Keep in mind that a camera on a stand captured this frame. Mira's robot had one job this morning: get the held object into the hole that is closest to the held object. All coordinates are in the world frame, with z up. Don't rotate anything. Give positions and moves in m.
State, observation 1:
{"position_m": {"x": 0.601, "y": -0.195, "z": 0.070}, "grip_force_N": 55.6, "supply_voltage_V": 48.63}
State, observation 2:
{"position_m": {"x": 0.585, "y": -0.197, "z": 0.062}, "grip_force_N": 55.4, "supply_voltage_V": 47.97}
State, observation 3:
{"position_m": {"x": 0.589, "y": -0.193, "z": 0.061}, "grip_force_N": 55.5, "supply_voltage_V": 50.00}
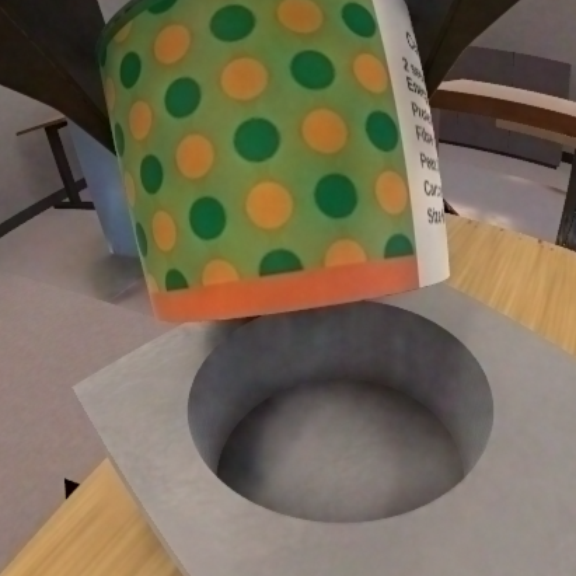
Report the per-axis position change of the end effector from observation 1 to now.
{"x": -0.012, "y": 0.002, "z": -0.009}
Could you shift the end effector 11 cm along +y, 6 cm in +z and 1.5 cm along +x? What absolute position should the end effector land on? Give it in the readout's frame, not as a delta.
{"x": 0.604, "y": -0.083, "z": 0.121}
